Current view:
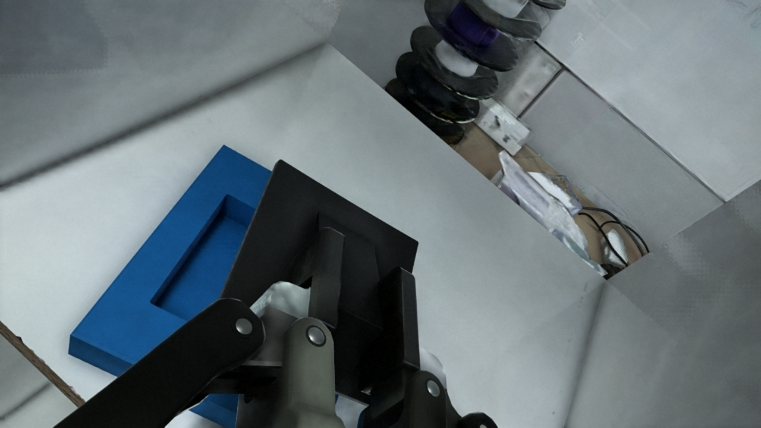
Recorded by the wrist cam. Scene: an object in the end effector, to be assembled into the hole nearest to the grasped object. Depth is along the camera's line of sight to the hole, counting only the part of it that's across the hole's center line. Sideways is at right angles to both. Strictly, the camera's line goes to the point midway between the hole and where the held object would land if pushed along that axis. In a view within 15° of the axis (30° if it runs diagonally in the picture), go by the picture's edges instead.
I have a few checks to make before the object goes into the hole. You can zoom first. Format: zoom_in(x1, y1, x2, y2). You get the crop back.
zoom_in(100, 38, 490, 428)
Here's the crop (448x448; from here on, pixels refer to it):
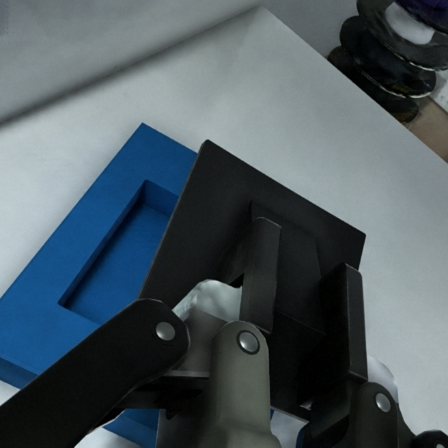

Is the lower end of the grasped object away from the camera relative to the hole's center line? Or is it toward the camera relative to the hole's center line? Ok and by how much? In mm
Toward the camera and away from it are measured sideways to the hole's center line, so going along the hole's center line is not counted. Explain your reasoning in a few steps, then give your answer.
Leading end at x=257, y=282, hole at x=183, y=275
Gap along the axis ≈ 55.7 mm
Pushed straight in, it lands at x=201, y=355
Its miss has a component of 57.8 px toward the camera
Scale that way ≈ 2.3 px/mm
Offset = 57.8 / 2.3 = 25.1 mm
Answer: toward, 25.1 mm

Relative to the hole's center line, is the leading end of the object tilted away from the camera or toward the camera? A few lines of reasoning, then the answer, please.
Leading end at x=257, y=282
20 mm back along its center line: x=293, y=265
If it were straight, that would be at x=284, y=248
The difference has a component of 7.2 px toward the camera
At about 2.7 px/mm, that's 7.2 / 2.7 = 2.7 mm
Its back end leans asin(2.7 / 20) = 8° that way, so its leading end points away from the camera
Answer: away

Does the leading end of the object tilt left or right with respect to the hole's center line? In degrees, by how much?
left, 14°

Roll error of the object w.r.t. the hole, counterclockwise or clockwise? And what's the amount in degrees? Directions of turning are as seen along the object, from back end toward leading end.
counterclockwise, 9°

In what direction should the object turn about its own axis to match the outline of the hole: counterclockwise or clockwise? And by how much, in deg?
clockwise, 9°

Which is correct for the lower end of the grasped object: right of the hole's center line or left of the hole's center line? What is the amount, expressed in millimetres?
right, 22.8 mm
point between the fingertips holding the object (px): x=291, y=263
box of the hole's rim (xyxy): [56, 178, 282, 388]
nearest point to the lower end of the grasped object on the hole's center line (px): x=231, y=193
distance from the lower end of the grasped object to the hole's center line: 33.9 mm
